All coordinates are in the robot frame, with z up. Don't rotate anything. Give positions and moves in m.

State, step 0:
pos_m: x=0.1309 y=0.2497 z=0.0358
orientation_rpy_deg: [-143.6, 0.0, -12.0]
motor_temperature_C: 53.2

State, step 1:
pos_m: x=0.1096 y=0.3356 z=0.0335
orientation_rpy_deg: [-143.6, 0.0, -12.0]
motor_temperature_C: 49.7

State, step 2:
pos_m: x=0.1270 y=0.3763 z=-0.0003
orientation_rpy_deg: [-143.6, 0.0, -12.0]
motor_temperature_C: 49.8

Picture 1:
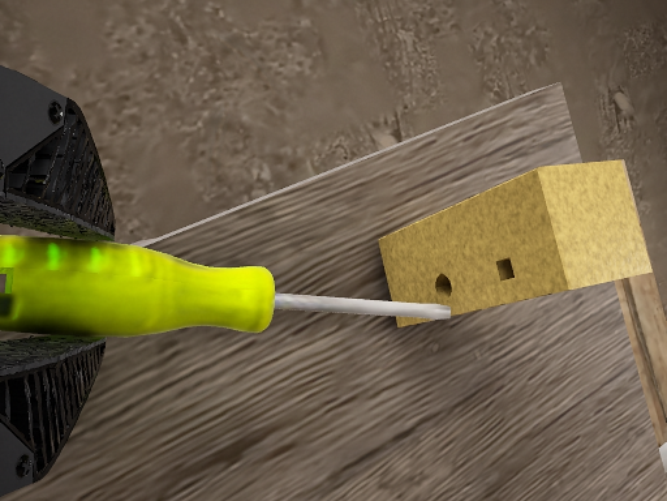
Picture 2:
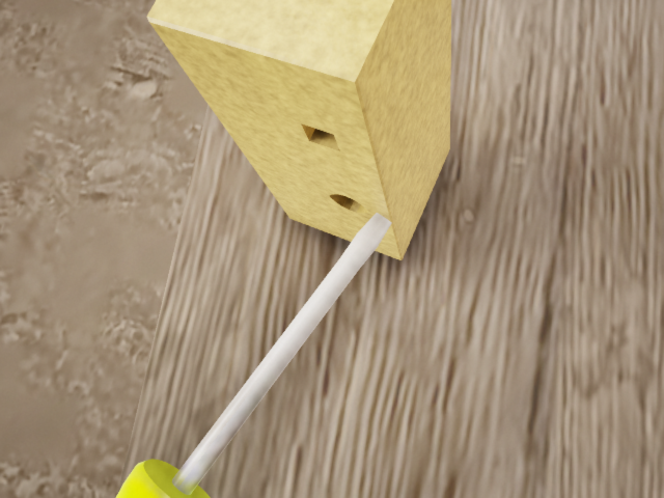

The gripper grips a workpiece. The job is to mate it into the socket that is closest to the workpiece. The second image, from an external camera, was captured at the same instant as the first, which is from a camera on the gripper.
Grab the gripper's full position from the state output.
x=0.1270 y=0.3763 z=-0.0003

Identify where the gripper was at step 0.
x=0.1309 y=0.2497 z=0.0358

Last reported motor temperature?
49.8 C

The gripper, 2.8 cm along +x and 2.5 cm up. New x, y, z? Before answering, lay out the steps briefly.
Now at x=0.1270 y=0.3763 z=-0.0003
Move by x=0.0280 y=0.0000 z=0.0250
x: 0.1270 + 0.0280 = 0.1550
y: 0.3763 + 0.0000 = 0.3763
z: -0.0003 + 0.0250 = 0.0247
Final answer: x=0.1550 y=0.3763 z=0.0247
